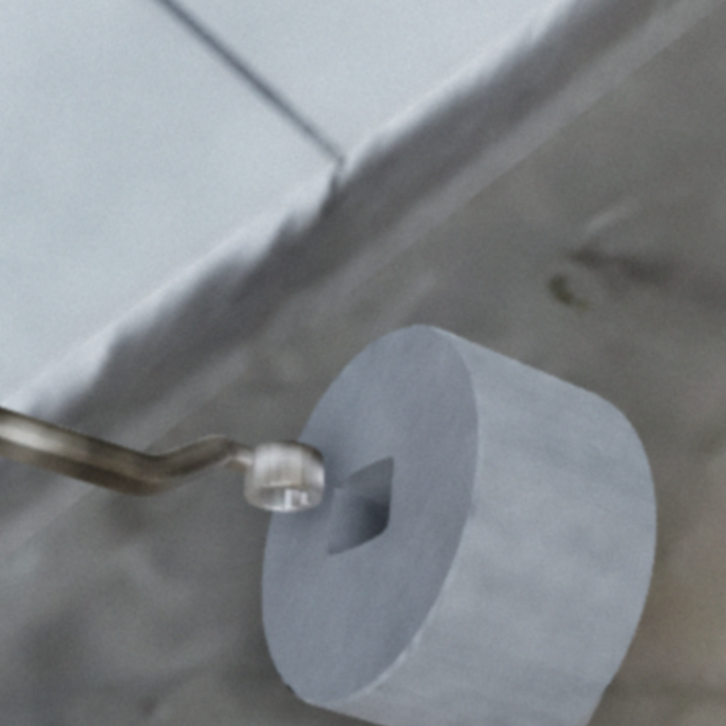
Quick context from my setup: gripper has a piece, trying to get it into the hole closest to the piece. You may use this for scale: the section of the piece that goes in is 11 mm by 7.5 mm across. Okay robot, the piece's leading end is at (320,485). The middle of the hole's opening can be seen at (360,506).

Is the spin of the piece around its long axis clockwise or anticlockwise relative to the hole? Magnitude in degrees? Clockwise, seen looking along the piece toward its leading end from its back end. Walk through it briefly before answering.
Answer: Across its leading end, its midline runs from (318,508) to (322,463)
Matched to the hole, that would run from (317,508) to (322,462)
So it's rolled about 1° anticlockwise
Answer: Anticlockwise, 1°
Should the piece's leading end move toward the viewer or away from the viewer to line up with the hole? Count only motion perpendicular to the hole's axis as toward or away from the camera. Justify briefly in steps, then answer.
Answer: Leading end at (320,485), hole at (360,506)
Gap along the axis ≈ 2.5 mm
Pushed straight in, it lands at (335,490)
Its miss has a component of 28.7 px away from the viewer
Scale that way ≈ 3.43 px/mm
Offset = 28.7 / 3.43 = 8.4 mm
Answer: Toward
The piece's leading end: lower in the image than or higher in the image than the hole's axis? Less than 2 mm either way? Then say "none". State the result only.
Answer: none
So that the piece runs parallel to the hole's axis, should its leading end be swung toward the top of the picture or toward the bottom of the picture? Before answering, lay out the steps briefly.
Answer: Leading end at (320,485)
30 mm back along its center line: (123,425)
If it were straight, that would be at (130,416)
The difference has a component of 11.0 px toward the bottom of the picture
At about 7.54 px/mm, that's 11.0 / 7.54 = 1.5 mm
Its back end leans asin(1.5 / 30) = 3° that way, so its leading end points toward the top of the picture
Answer: Down
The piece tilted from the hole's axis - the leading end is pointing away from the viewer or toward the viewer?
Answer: Toward
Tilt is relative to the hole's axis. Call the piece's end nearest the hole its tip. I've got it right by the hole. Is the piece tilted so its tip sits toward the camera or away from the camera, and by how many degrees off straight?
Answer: Tip toward the camera, 4°
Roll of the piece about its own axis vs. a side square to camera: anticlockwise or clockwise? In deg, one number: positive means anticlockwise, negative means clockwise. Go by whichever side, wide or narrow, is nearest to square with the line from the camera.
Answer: 26
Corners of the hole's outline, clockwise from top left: (335,482), (395,451), (387,533), (326,559)
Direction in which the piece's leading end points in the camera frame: [0.90, 0.32, 0.29]
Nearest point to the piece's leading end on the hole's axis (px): (344,501)
